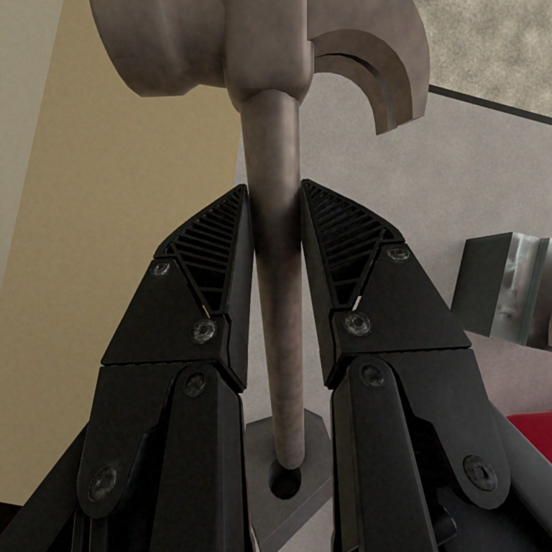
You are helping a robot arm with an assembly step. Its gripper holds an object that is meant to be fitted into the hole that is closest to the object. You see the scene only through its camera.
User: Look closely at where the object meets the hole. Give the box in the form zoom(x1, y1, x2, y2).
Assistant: zoom(210, 370, 390, 550)
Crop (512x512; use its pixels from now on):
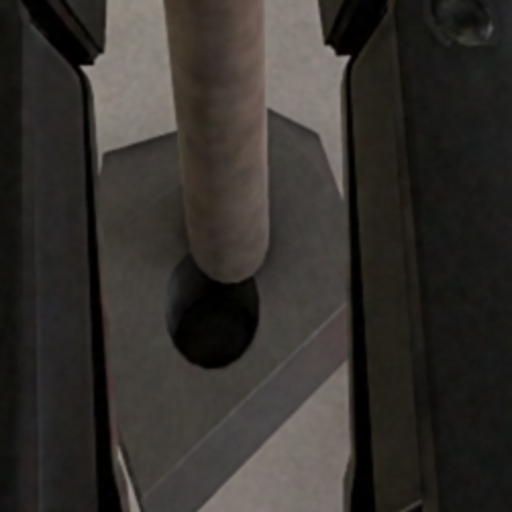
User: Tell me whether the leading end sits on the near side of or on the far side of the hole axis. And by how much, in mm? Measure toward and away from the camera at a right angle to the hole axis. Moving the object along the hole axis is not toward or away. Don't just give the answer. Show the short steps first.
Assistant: Leading end at (228, 232), hole at (211, 302)
Gap along the axis ≈ 0.7 mm
Pushed straight in, it lands at (228, 234)
Its miss has a component of 65.4 px to the far side
Scale that way ≈ 4.59 px/mm
Offset = 65.4 / 4.59 = 14.2 mm
=> 14.2 mm to the far side
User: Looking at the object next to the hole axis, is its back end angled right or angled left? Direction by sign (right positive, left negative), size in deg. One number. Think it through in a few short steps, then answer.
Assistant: Leading end at (228, 232)
50 mm back along its center line: (220, 111)
If it were straight, that would be at (216, 108)
The difference has a component of 4.0 px right
At about 4.08 px/mm, that's 4.0 / 4.08 = 1.0 mm
Its back end leans asin(1.0 / 50) = 1° that way, so its leading end points left
=> +1
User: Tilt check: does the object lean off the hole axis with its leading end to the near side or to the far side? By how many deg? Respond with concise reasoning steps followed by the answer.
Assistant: If it were straight, the object would be seen about 28° from end-on
It's seen about 27° from end-on
Its back end leans 28 - 27 = 1° to the near side, so its leading end points to the far side
=> 1° to the far side
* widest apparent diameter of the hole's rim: 123 px
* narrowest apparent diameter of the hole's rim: 96 px
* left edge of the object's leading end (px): (187, 238)
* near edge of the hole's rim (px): (217, 369)
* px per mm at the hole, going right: 3.9
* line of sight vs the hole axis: 24°
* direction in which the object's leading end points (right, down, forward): [0.06, 0.92, 0.39]
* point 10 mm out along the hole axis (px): (208, 279)
